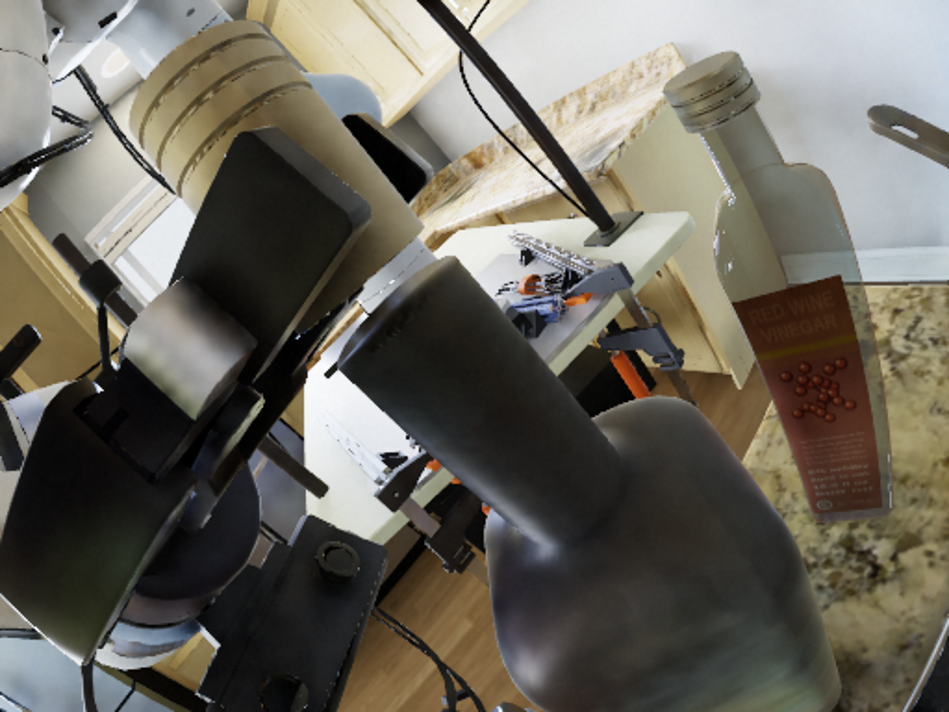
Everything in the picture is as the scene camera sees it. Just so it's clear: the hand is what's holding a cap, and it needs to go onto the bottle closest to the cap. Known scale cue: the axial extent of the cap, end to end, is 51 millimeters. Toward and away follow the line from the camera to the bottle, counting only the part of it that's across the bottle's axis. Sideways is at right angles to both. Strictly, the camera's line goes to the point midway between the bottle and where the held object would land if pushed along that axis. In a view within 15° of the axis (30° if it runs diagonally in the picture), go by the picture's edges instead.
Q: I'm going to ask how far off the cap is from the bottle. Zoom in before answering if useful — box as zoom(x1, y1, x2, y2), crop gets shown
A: zoom(140, 10, 570, 440)
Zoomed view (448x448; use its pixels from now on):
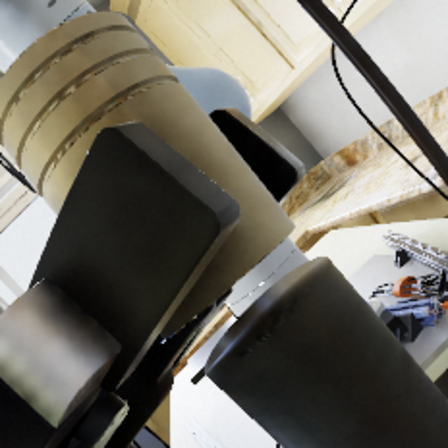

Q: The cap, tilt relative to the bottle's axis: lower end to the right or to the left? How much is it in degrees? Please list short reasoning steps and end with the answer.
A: Lower end at x=229, y=282
50 mm back along its center line: x=59, y=76
If it were straight, that would be at x=43, y=79
The difference has a component of 14.0 px to the right
At about 5.78 px/mm, that's 14.0 / 5.78 = 2.4 mm
Its back end leans asin(2.4 / 50) = 3° that way, so its lower end points to the left
Answer: 3° left

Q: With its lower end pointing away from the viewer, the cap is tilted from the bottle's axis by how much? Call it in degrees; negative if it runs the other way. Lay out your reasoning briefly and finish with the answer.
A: If it were straight, the cap would be seen about 83° from end-on
It's seen about 87° from end-on
Its back end leans 87 - 83 = 4° away from the viewer, so its lower end points toward the viewer
Answer: -4

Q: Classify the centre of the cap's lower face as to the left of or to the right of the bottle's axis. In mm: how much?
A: 0.6 mm left

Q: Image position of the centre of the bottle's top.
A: x=264, y=313

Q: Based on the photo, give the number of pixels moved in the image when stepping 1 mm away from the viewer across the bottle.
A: 1.3

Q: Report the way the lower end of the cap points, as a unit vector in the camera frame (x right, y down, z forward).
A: [0.61, 0.73, 0.31]

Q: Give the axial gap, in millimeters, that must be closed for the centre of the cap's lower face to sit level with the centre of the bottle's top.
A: 7.5 mm

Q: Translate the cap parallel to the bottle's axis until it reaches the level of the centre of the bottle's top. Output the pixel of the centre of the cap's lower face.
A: x=258, y=312

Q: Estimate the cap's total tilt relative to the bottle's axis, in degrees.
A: 5
